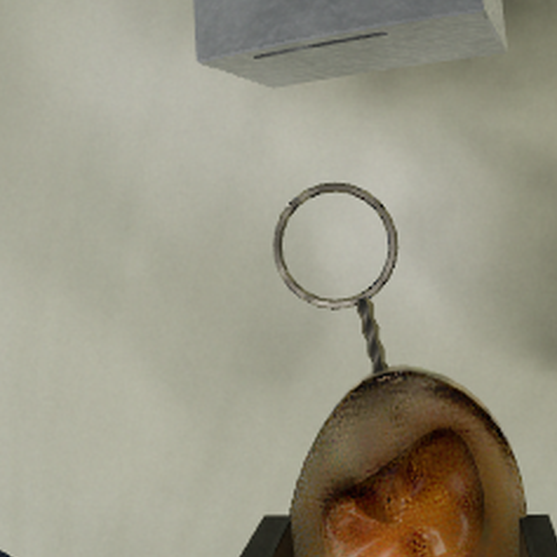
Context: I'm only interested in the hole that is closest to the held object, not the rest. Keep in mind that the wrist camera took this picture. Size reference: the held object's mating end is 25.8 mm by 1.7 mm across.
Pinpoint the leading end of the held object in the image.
(329, 182)

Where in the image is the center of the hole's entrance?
(318, 44)

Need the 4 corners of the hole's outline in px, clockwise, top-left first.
(251, 56), (385, 31), (389, 34), (256, 58)

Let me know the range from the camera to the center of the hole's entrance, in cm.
13.8 cm

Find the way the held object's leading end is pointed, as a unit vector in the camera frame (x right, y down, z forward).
[-0.08, -0.99, -0.13]

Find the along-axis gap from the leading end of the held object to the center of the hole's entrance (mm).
25.1

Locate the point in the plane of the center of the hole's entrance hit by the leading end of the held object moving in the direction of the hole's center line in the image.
(318, 63)

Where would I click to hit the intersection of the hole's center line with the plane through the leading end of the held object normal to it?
(329, 177)

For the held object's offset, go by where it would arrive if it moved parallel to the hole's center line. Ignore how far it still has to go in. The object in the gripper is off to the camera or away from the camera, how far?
Away from the camera, 14.8 mm.

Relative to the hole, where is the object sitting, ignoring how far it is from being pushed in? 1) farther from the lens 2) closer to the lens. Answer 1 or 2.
1

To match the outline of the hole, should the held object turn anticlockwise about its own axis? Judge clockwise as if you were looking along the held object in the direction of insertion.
yes

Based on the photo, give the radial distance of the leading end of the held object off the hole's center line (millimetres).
14.9
